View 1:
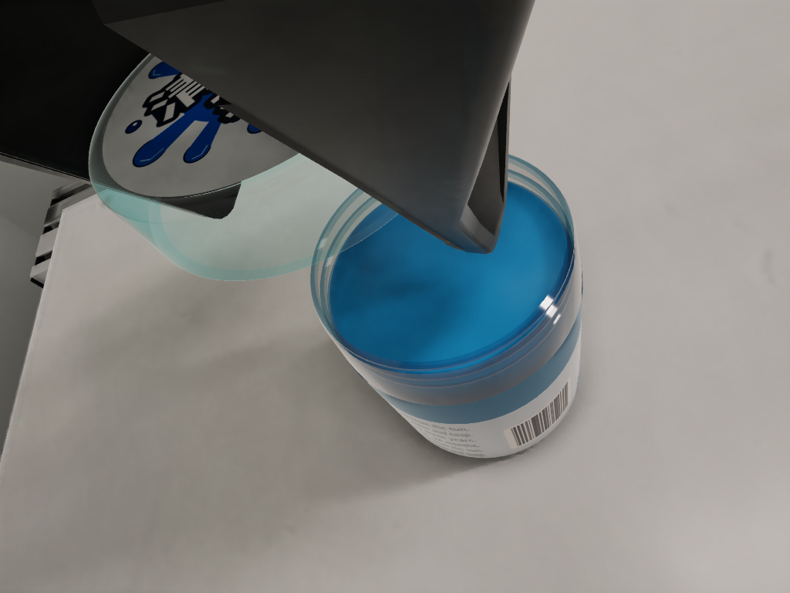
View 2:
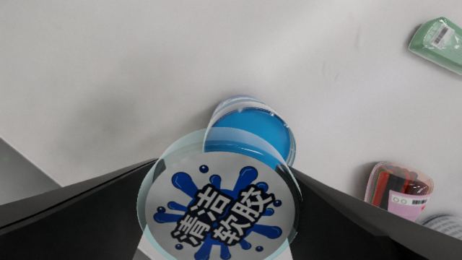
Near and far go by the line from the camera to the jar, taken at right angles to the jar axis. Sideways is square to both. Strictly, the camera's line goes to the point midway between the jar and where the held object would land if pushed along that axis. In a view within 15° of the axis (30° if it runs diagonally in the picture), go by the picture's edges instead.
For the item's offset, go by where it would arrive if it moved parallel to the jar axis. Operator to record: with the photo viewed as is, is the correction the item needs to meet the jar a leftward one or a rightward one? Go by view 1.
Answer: Rightward
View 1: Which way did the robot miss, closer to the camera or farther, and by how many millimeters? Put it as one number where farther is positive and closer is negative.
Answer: +10.0 mm
